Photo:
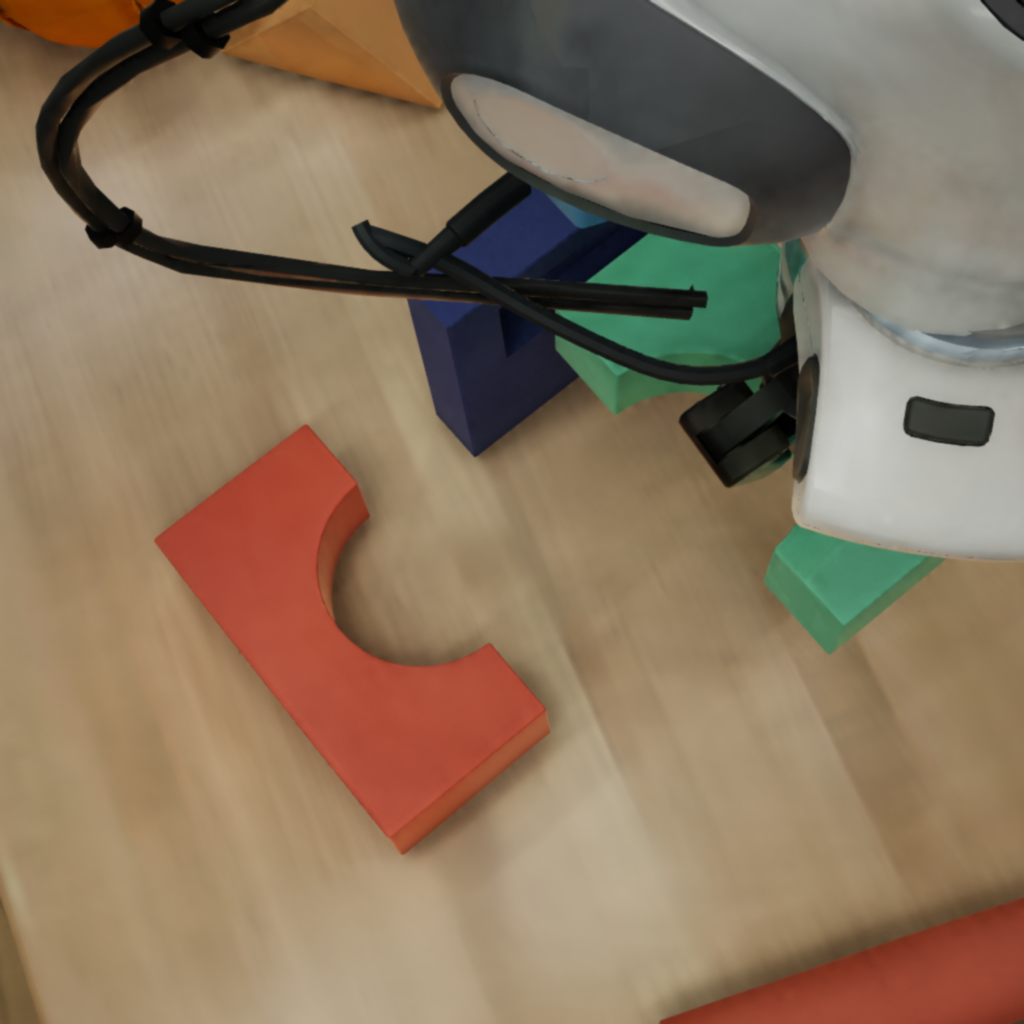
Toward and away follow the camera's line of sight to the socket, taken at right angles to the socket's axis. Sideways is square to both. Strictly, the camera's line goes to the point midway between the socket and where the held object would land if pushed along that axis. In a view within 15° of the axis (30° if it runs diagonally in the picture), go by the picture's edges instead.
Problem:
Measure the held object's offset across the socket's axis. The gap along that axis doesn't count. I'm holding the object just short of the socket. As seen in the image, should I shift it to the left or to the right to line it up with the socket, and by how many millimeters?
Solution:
To the left, 14.4 mm

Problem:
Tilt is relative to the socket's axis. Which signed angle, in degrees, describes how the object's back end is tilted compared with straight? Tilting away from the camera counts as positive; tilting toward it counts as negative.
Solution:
+2°

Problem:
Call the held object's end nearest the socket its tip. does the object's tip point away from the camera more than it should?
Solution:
no

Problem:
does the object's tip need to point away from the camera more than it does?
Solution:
yes

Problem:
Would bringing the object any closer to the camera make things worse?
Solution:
Yes
